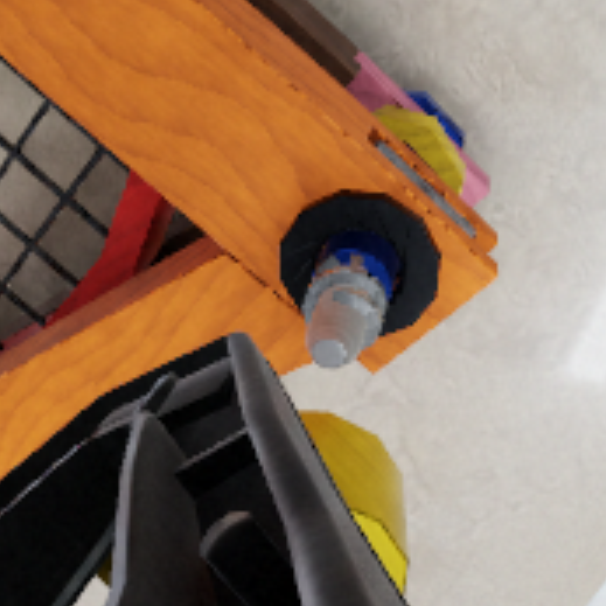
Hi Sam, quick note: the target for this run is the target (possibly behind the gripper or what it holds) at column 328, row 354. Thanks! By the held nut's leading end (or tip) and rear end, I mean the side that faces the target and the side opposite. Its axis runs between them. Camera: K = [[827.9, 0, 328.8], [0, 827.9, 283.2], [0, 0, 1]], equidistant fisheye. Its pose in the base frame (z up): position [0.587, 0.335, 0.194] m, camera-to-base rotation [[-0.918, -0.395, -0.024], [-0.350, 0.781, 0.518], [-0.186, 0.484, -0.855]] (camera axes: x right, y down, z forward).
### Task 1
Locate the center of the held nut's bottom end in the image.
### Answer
[300, 489]
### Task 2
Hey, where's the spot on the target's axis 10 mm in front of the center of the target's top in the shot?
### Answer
[313, 398]
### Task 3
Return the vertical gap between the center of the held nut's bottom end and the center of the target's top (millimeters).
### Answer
26.3 mm
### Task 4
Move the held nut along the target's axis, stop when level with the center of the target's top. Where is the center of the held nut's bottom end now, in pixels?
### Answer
[342, 357]
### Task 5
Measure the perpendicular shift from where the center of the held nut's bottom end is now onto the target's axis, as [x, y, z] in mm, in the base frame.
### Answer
[1.8, 0.5, 0.0]
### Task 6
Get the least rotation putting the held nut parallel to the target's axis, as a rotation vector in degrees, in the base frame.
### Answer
[-7, 7, 0]
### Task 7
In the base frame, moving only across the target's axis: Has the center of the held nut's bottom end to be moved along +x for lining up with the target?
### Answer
yes
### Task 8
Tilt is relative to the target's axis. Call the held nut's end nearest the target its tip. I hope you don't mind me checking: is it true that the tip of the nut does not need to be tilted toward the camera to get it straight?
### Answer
No
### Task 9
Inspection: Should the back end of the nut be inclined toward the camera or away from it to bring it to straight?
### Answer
The back end should be inclined 6° away from the camera.
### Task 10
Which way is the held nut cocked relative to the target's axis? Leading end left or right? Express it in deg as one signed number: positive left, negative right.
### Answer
8
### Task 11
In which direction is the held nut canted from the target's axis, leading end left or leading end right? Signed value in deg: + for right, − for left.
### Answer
-8
